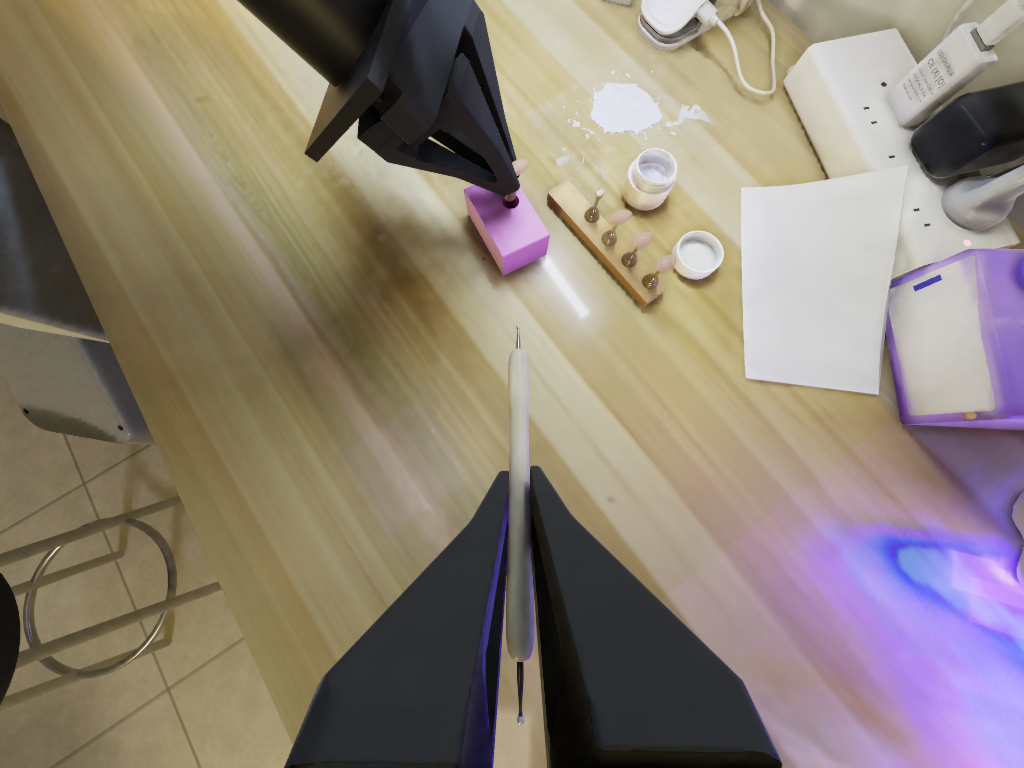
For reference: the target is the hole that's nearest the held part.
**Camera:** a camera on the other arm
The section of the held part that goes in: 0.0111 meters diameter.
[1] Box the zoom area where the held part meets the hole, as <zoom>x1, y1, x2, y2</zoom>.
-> <zoom>480, 130, 580, 230</zoom>
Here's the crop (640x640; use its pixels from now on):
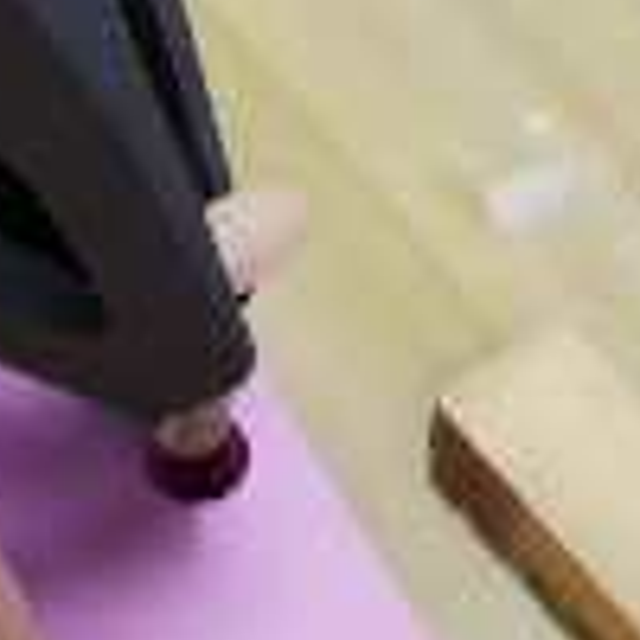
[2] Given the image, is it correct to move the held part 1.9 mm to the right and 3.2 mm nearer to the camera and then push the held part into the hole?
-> Not yet. Tilt the held part's tail end 13° to the left and 4° further from the camera, pivoting on its leading end. Then make that move, and guide it straight in.
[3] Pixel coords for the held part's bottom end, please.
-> (178, 410)
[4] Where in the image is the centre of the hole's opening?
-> (196, 455)
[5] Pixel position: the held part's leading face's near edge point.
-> (177, 459)
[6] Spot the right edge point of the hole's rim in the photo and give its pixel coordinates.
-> (251, 455)
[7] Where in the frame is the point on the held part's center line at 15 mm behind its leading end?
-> (211, 310)
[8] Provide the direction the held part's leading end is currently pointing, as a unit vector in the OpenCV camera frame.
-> [-0.24, 0.11, 0.96]
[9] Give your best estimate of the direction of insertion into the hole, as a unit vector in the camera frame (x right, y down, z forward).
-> [0.00, 0.19, 0.98]
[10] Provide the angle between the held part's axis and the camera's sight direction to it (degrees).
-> 38
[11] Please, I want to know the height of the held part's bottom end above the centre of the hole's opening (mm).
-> 2.8
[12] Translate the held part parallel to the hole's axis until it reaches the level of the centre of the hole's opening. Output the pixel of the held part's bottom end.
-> (178, 429)
